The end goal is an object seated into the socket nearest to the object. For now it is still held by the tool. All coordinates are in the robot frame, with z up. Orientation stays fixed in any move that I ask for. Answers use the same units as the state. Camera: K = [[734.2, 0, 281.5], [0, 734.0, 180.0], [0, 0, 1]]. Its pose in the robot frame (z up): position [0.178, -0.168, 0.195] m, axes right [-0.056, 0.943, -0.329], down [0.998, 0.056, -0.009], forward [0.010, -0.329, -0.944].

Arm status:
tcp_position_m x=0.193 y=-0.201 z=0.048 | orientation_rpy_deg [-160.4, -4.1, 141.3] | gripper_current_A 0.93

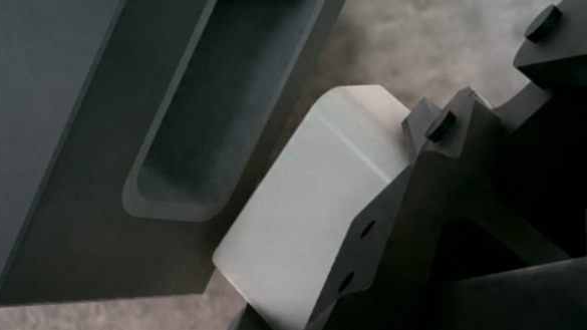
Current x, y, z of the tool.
x=0.193 y=-0.201 z=0.048
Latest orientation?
[-160.4, -4.1, 141.3]
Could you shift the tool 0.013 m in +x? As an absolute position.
x=0.206 y=-0.201 z=0.048
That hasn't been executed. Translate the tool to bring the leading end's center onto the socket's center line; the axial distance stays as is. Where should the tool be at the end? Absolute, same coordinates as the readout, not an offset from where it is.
x=0.180 y=-0.201 z=0.070
